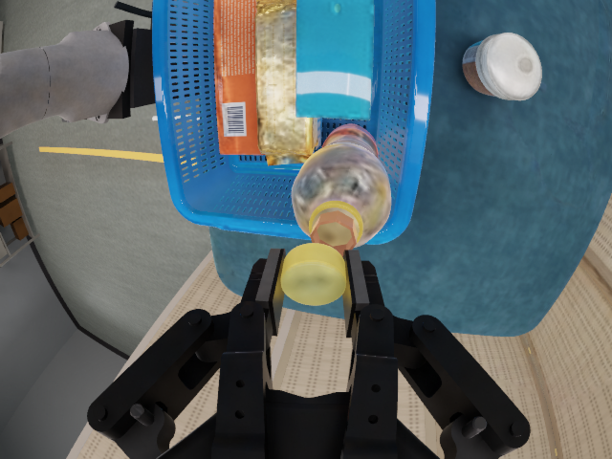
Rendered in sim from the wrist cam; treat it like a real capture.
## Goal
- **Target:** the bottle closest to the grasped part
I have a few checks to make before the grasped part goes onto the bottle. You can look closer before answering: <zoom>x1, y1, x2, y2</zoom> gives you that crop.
<zoom>270, 180, 380, 290</zoom>
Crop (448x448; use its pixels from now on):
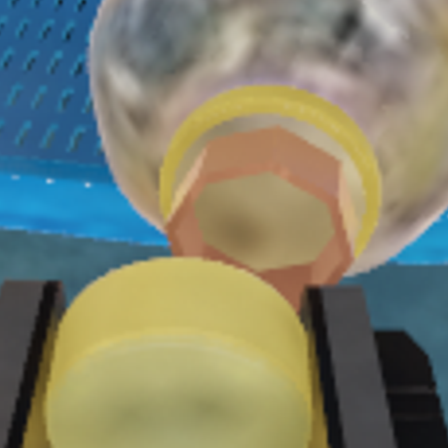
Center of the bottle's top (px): [259, 245]
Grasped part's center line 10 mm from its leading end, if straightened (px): [167, 403]
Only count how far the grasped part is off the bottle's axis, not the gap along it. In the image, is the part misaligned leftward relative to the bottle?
Yes
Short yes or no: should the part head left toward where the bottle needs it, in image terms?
No
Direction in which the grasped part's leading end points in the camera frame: [0.07, -0.59, 0.80]
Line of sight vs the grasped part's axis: 44 deg
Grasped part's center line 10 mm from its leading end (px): [178, 411]
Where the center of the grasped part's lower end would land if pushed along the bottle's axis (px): [202, 276]
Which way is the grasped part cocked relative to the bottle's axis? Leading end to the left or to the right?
Left
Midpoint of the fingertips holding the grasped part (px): [180, 377]
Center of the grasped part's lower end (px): [182, 348]
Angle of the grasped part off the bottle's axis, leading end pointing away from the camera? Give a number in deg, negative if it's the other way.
-4
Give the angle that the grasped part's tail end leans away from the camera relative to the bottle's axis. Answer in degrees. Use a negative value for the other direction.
4
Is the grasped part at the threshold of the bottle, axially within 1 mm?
No
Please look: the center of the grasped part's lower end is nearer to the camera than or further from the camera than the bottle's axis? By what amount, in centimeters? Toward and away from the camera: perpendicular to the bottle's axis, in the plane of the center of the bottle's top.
Further, 0.67 cm
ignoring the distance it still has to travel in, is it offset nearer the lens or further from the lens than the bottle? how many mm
further from the lens, 6.7 mm
